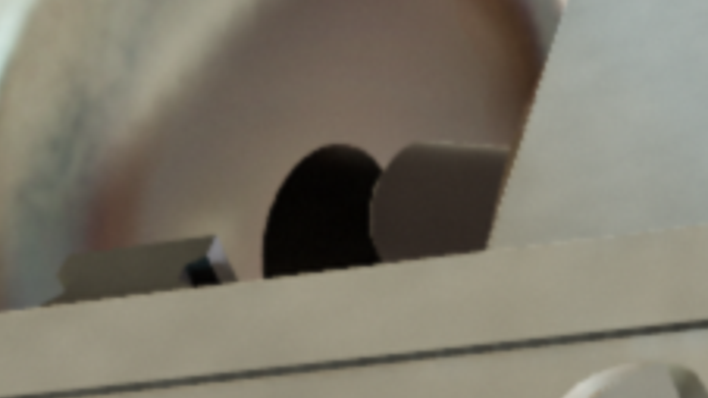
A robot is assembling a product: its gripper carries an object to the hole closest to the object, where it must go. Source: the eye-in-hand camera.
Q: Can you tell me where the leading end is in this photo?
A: (412, 209)
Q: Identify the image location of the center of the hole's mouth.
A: (331, 243)
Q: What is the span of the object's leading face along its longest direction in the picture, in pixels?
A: 141
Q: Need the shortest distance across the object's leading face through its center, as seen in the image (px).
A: 91
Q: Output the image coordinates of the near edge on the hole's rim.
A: (263, 232)
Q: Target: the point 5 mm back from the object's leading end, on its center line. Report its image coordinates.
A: (448, 215)
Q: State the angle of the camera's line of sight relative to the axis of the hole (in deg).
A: 48.6
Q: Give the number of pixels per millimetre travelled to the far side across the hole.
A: 6.2
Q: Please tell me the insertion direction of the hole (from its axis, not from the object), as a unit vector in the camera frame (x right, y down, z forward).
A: [-0.80, -0.11, 0.60]
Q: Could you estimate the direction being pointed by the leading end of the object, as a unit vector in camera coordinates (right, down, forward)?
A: [-0.79, -0.12, 0.60]
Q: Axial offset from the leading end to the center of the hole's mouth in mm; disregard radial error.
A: 8.4 mm
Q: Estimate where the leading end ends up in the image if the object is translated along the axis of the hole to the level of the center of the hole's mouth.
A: (352, 200)
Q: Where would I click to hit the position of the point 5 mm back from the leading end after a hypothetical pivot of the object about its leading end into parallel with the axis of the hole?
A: (449, 215)
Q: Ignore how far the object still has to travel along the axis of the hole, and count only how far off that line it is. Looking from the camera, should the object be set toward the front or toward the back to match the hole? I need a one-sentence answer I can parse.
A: It should be set toward the front.
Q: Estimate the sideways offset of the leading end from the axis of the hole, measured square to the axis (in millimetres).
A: 5.3
